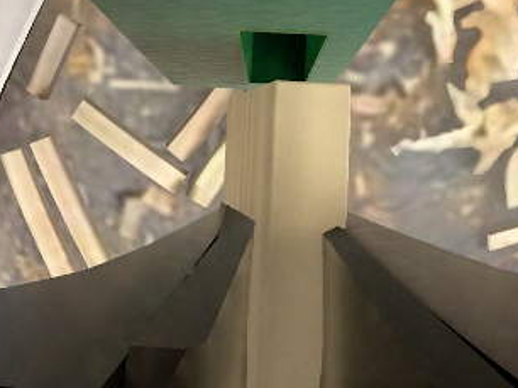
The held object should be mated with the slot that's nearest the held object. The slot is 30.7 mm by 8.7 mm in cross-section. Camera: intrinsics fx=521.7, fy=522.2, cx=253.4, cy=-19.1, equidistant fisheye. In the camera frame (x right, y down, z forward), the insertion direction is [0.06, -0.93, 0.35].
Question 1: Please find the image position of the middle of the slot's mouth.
[279, 64]

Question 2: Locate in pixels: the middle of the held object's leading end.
[277, 92]

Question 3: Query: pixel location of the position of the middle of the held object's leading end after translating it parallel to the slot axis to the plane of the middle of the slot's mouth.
[278, 64]

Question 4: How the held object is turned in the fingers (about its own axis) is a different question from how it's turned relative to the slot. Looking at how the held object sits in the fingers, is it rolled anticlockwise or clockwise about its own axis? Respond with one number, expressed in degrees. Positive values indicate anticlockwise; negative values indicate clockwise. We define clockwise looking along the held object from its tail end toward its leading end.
-13

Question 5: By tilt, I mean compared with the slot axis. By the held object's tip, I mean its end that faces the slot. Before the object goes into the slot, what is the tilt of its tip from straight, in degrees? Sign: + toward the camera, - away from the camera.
+4°

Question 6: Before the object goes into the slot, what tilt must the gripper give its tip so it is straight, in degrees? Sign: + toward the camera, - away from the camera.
-4°

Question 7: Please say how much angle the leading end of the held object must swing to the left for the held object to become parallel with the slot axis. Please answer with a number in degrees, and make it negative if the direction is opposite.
-1

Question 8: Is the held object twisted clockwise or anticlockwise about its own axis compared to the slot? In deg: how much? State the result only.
13° clockwise
